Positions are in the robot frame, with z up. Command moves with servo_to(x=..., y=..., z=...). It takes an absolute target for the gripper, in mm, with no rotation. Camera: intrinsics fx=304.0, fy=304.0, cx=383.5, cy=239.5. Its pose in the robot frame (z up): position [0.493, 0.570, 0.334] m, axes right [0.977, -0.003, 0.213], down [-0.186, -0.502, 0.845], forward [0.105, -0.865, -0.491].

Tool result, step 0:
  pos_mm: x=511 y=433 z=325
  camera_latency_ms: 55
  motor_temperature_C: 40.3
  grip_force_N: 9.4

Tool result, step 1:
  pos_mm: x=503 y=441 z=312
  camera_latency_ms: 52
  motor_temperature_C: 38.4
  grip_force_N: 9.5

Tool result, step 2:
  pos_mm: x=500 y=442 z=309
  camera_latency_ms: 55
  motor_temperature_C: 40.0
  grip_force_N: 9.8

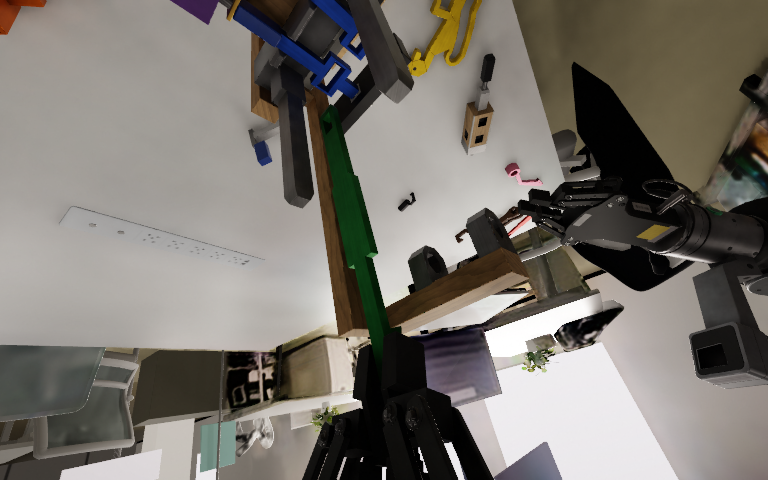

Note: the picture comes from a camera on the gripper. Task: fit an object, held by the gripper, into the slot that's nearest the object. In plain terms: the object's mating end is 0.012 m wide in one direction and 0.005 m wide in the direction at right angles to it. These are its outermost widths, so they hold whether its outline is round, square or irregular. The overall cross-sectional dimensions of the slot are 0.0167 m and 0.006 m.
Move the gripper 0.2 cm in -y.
servo_to(x=500, y=440, z=309)
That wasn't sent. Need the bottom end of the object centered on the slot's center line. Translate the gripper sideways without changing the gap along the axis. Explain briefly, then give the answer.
Now at x=500 y=442 z=309
Move by x=6 y=6 z=0
x: 500 + 6 = 506
y: 442 + 6 = 448
z: 309 + 0 = 309
Answer: servo_to(x=506, y=448, z=309)
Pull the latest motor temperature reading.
40.0 C
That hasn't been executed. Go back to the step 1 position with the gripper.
servo_to(x=503, y=441, z=312)
